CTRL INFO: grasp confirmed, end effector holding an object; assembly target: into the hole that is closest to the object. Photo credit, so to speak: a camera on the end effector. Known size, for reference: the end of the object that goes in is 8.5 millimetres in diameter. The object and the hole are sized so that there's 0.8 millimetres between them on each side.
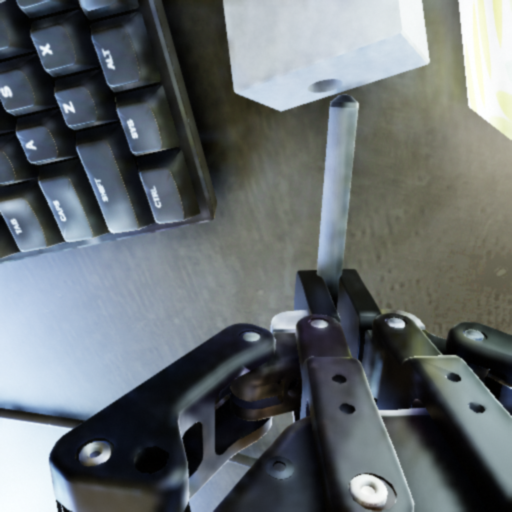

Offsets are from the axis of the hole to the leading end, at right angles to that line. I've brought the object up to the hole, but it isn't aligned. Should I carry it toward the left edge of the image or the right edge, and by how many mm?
The left edge, 5.4 mm
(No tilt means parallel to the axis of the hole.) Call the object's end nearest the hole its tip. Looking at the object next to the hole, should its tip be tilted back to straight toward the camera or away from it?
Its tip should be tilted back away from the camera.
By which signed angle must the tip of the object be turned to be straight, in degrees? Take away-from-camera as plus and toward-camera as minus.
+19°
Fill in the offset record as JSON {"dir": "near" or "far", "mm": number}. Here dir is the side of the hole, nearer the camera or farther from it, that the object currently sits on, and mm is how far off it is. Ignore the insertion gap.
{"dir": "far", "mm": 5.9}
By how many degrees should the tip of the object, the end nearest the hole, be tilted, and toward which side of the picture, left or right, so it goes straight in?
12° to the left
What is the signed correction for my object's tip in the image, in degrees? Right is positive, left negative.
-12°
